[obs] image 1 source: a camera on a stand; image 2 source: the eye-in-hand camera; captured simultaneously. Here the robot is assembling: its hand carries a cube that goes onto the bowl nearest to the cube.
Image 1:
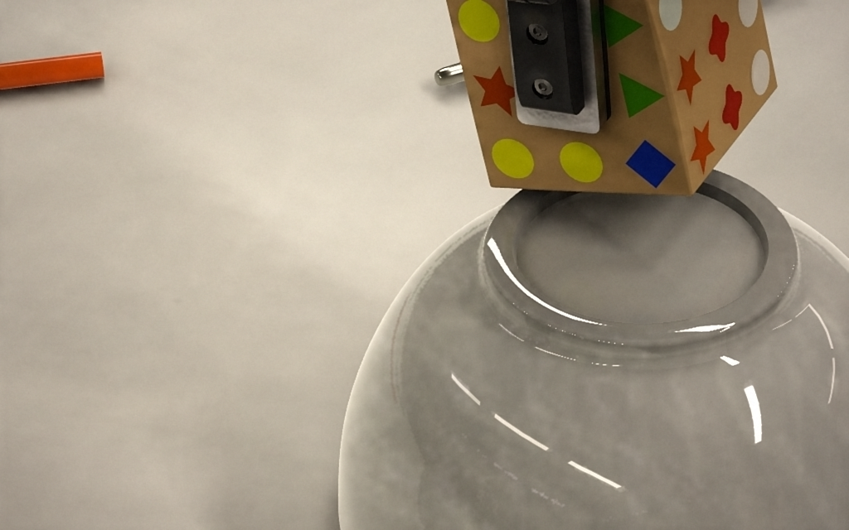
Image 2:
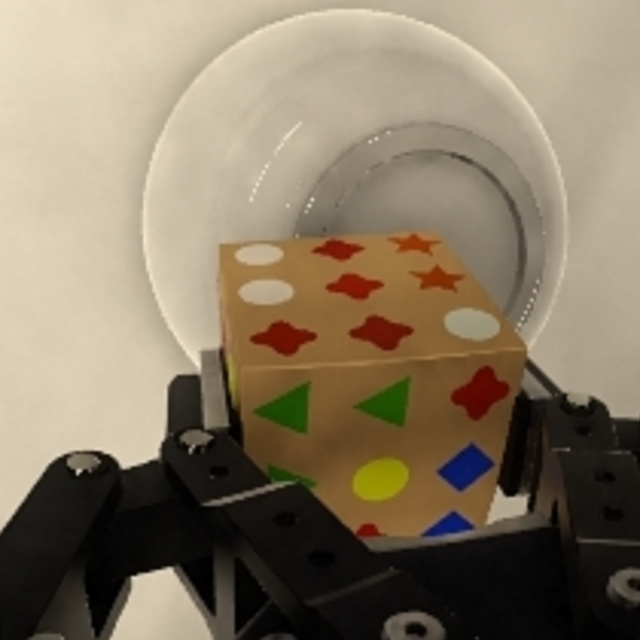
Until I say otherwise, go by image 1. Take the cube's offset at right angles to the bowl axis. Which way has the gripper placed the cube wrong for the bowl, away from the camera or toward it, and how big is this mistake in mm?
Away from the camera, 33 mm.
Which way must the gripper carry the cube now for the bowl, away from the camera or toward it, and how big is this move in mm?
Toward the camera, 33 mm.
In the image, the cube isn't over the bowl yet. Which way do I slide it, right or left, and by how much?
Right, 1 mm
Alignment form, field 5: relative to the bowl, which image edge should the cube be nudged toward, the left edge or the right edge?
Right edge
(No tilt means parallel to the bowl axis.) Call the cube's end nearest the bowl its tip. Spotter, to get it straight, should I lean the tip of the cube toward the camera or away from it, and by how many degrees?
Away from the camera, 7°
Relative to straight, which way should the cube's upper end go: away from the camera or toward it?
Its upper end should go toward the camera.
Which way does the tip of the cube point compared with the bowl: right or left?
Right
